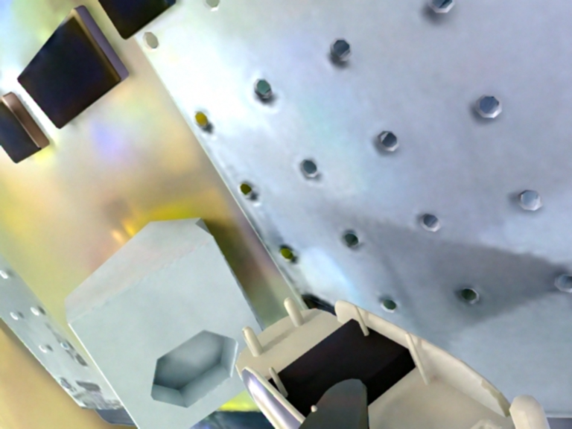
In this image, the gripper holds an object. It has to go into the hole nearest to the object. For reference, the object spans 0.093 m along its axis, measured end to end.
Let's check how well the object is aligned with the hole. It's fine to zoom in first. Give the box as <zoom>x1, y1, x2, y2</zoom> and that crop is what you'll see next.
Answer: <zoom>90, 79, 440, 429</zoom>
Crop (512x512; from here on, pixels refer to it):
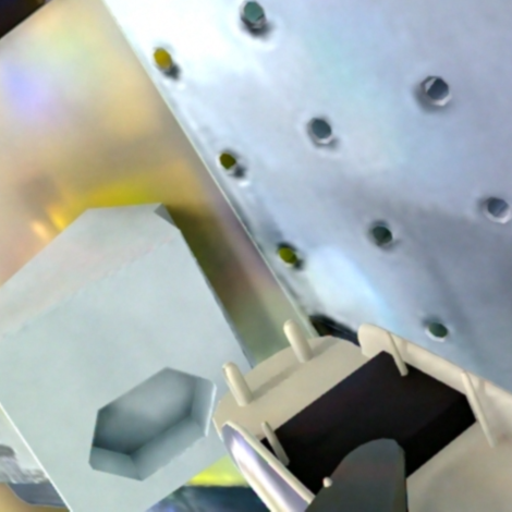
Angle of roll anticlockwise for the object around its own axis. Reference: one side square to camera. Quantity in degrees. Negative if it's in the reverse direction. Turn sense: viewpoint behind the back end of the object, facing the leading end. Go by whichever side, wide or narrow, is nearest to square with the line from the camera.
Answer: -21
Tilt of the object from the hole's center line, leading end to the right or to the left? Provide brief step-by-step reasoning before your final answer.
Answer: Leading end at (259, 368)
50 mm back along its center line: (413, 487)
If it were straight, that would be at (397, 498)
The difference has a component of 16.2 px to the right
At about 6.65 px/mm, that's 16.2 / 6.65 = 2.4 mm
Its back end leans asin(2.4 / 50) = 3° that way, so its leading end points to the left
Answer: left
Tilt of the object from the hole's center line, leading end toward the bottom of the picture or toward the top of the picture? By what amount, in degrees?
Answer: down, 1 deg
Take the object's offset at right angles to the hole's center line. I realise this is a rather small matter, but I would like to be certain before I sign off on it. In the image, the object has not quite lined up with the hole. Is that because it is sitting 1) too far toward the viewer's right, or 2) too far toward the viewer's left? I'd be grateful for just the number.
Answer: 1
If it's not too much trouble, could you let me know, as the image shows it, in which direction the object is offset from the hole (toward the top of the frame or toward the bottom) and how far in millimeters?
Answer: Toward the top of the frame, 15.6 mm
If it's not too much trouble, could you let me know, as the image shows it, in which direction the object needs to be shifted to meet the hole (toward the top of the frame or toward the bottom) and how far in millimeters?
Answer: Toward the bottom of the frame, 15.6 mm
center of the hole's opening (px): (154, 424)
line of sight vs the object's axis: 31 deg
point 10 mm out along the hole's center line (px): (167, 445)
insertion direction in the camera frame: [-0.40, -0.15, 0.91]
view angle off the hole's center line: 28 deg
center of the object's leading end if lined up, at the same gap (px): (177, 462)
